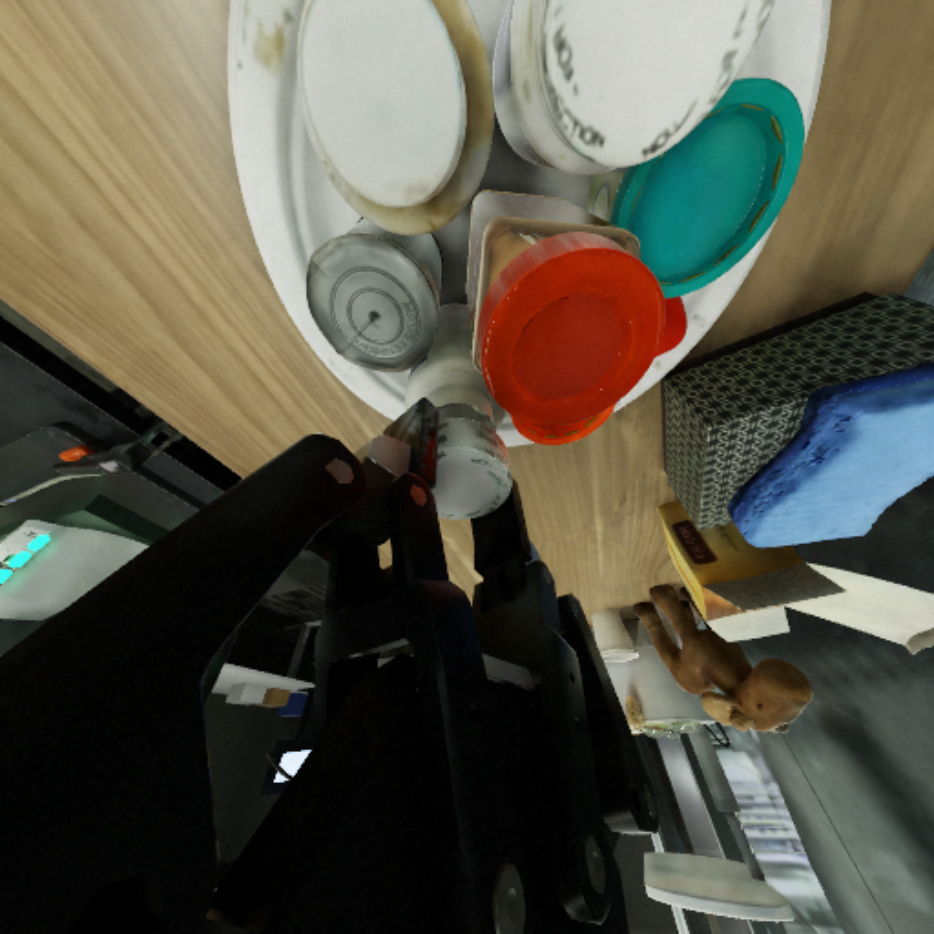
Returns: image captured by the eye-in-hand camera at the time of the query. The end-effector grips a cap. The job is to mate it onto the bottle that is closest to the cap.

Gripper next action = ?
Move the cap 3 mm to the near side. Then push it straight on.
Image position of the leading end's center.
(457, 454)
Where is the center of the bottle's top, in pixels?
(457, 435)
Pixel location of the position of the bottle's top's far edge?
(457, 463)
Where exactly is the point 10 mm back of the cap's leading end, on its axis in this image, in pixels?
(456, 474)
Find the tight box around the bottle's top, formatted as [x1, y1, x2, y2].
[417, 403, 495, 463]
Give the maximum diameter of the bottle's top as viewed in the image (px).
78
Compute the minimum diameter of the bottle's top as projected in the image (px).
60
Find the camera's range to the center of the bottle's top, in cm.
12.3 cm
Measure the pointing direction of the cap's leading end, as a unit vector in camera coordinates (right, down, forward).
[-0.01, -0.74, 0.68]
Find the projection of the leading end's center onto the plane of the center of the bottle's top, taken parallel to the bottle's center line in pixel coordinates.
(457, 441)
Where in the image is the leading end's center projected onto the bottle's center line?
(457, 449)
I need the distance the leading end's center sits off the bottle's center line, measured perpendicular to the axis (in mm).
3
